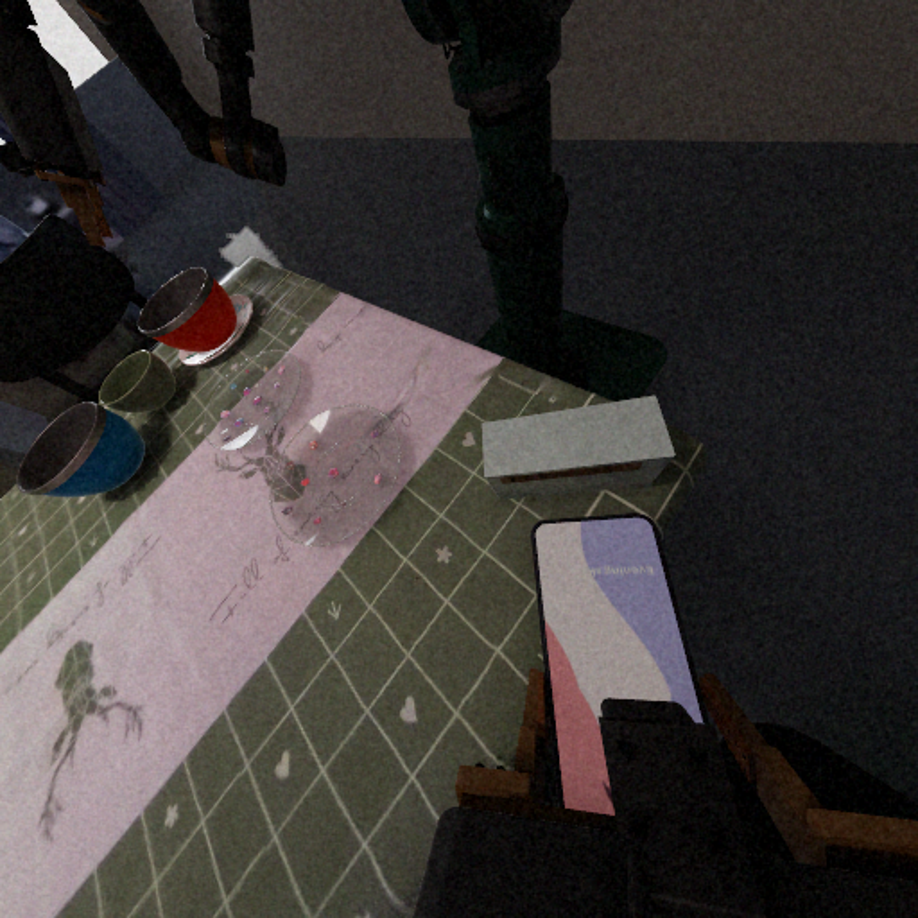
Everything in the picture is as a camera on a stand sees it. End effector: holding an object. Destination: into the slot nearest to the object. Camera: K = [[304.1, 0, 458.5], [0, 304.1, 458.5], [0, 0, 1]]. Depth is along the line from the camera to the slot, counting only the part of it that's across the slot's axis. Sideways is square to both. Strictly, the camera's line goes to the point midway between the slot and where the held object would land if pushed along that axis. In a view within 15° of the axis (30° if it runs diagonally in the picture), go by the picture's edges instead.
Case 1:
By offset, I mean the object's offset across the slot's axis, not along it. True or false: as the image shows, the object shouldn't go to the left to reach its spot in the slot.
False

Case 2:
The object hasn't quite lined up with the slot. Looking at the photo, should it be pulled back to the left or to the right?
It should be pulled back to the left.
